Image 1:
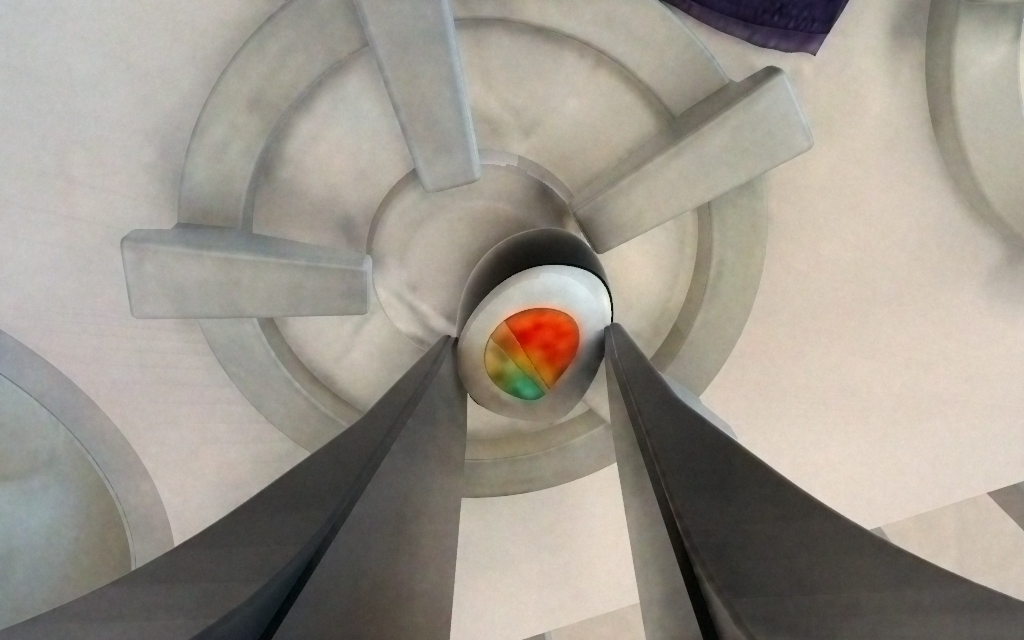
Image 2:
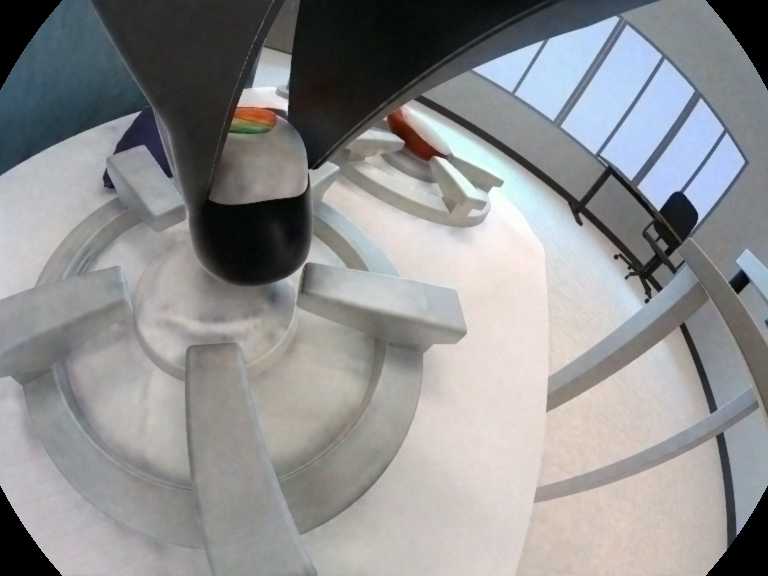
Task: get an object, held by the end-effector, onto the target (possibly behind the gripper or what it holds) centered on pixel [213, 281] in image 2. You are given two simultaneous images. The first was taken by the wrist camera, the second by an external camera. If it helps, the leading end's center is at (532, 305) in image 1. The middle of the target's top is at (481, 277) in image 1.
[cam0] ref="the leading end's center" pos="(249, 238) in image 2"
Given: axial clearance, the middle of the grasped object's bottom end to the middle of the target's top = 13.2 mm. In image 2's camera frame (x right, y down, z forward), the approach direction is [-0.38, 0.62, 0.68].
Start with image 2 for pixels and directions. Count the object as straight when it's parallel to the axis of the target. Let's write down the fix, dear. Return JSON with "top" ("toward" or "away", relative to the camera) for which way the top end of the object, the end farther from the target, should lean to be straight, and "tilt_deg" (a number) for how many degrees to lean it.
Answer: {"top": "toward", "tilt_deg": 4}
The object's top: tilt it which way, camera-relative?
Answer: Toward the camera.
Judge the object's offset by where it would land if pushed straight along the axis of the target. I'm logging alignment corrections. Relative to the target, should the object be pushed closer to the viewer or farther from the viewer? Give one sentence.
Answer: It should be pushed closer to the viewer.
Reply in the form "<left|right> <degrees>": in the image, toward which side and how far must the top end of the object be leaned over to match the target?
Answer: right 4
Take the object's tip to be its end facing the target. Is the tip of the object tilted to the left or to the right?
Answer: The tip is tilted to the right.
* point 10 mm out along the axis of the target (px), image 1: (483, 296)
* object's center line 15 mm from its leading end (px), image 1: (537, 333)
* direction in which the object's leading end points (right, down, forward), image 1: [-0.03, -0.36, 0.93]
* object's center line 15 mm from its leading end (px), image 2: (251, 184)
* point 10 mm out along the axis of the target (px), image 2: (211, 255)
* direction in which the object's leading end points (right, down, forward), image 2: [-0.30, 0.67, 0.68]
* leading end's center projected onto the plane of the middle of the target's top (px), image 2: (246, 273)
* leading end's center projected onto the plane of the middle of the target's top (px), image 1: (526, 280)
